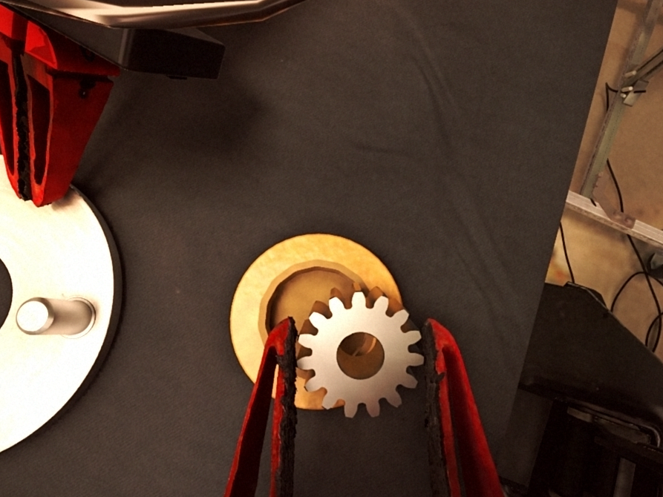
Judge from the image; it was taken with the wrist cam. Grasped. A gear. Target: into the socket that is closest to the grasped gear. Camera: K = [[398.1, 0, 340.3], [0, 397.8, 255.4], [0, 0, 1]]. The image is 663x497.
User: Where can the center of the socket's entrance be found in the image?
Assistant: (317, 318)
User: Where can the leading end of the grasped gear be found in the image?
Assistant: (356, 336)
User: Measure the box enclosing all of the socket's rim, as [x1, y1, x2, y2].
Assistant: [265, 267, 369, 372]
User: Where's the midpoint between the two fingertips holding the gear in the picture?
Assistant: (359, 327)
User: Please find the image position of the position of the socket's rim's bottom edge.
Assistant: (317, 372)
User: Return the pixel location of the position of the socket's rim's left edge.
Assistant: (264, 318)
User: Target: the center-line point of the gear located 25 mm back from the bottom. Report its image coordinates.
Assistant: (360, 355)
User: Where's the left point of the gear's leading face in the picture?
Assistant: (302, 336)
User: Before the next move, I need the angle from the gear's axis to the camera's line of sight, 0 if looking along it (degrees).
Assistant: 14°
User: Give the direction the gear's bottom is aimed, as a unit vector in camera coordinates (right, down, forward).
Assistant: [-0.01, -0.04, 1.00]
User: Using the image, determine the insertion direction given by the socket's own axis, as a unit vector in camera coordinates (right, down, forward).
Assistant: [-0.03, 0.18, 0.98]
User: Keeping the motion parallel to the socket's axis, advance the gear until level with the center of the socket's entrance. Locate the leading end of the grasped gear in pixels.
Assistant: (355, 336)
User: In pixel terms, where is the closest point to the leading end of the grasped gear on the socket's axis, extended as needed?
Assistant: (317, 317)
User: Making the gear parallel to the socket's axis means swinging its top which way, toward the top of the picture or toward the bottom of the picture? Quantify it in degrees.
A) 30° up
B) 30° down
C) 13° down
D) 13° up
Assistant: D
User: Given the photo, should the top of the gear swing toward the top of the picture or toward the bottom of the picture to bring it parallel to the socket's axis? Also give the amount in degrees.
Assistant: up, 13°
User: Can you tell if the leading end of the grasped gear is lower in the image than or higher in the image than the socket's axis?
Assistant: lower
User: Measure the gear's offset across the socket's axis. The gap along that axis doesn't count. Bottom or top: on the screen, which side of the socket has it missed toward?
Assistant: bottom
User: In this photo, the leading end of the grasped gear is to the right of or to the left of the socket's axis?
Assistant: right
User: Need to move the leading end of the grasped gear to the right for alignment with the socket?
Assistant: no
